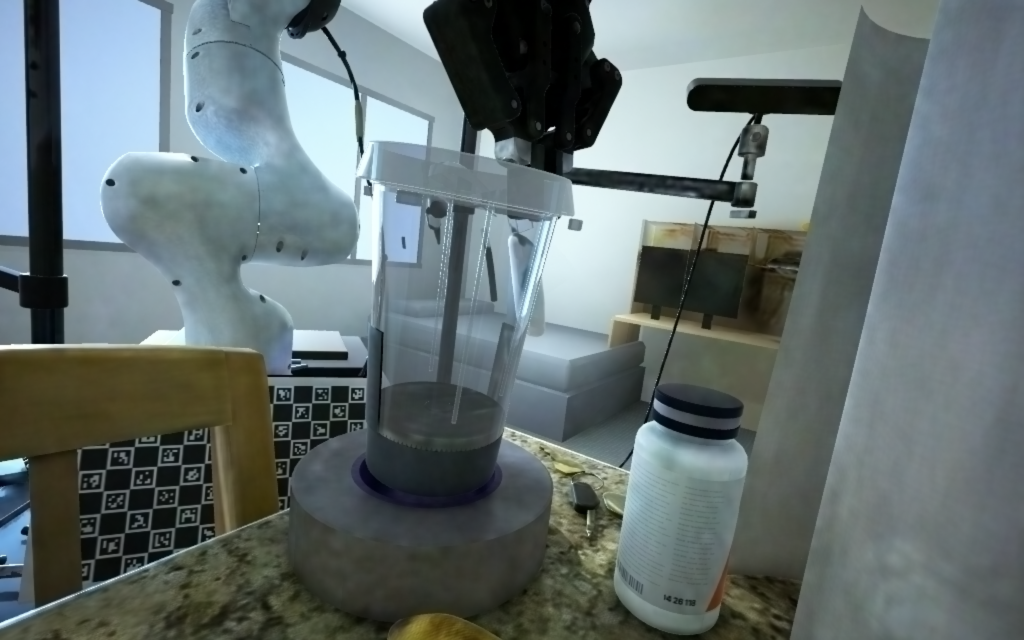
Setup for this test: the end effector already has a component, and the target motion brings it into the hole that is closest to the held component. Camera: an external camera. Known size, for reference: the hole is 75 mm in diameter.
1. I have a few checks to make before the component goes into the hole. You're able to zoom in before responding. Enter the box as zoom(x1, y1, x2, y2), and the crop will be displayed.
zoom(190, 120, 710, 640)
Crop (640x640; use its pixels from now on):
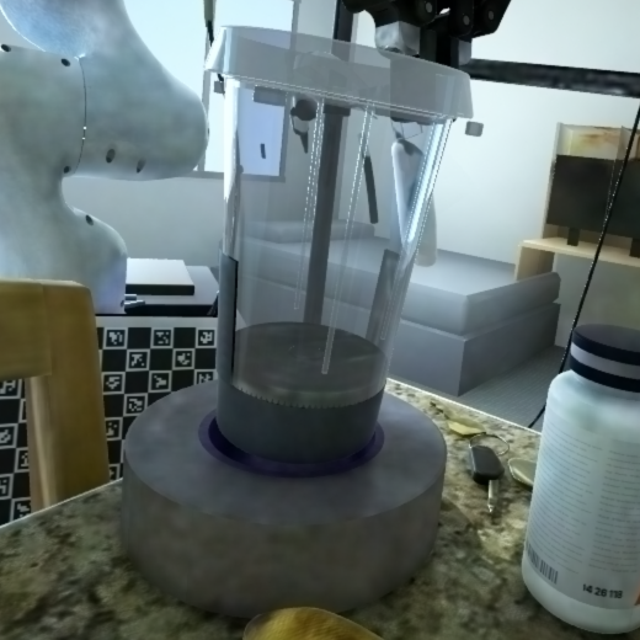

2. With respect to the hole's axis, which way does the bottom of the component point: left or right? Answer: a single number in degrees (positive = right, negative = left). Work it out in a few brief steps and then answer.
Bottom at (297,419)
50 mm back along its center line: (311,315)
If it were straight, that would be at (307,311)
The difference has a component of 4.6 px right
At about 2.32 px/mm, that's 4.6 / 2.32 = 2.0 mm
Its tail end leans asin(2.0 / 50) = 2° that way, so its bottom points left
So: -2

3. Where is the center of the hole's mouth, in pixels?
(294,429)

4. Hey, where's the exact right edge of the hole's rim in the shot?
(375,433)

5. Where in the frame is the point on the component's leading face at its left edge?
(216,412)

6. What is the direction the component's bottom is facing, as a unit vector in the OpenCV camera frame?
[-0.16, 0.96, 0.22]

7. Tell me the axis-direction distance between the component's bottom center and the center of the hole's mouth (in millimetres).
6.2

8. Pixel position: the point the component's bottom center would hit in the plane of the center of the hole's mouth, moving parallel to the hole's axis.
(295,432)
